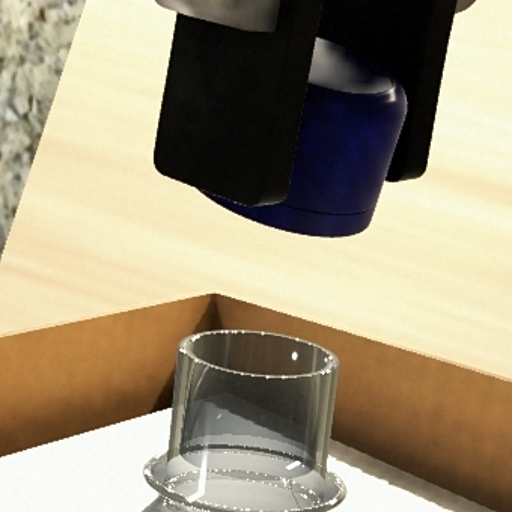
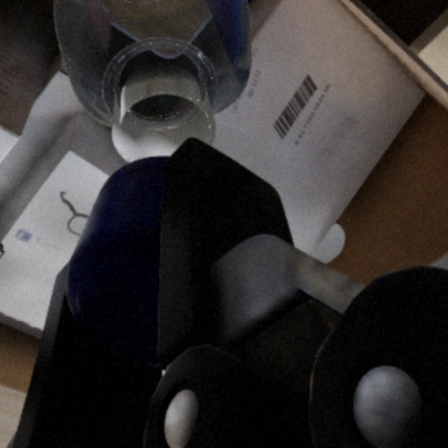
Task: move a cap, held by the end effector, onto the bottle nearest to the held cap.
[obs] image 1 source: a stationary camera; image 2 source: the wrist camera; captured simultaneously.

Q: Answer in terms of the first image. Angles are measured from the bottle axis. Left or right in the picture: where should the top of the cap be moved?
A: Left
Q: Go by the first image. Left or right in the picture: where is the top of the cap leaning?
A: Right
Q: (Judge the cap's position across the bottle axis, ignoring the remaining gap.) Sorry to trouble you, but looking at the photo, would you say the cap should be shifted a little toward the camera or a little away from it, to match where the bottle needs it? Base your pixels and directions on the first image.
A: toward
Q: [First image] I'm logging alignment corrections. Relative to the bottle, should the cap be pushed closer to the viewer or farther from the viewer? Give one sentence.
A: It should be pushed closer to the viewer.
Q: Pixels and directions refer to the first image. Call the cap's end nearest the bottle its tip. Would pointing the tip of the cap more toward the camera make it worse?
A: No
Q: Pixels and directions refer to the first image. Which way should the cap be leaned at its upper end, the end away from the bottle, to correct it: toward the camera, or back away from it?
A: Back away from it
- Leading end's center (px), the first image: (276, 193)
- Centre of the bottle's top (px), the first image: (258, 354)
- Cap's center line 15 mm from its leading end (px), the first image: (305, 105)
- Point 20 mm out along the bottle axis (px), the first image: (272, 230)
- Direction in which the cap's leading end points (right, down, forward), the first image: [-0.28, 0.86, 0.42]
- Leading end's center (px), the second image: (170, 221)
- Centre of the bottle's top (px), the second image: (163, 133)
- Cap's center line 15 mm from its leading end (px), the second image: (158, 277)
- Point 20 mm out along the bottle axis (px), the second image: (168, 189)
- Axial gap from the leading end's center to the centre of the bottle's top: 25 mm
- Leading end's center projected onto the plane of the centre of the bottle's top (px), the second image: (164, 146)
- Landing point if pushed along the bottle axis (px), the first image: (259, 346)
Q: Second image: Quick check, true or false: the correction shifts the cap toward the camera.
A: True
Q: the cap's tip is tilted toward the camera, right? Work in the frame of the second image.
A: no
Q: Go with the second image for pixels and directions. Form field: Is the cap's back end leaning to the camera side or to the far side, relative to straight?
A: The back end leans 8° to the camera side.
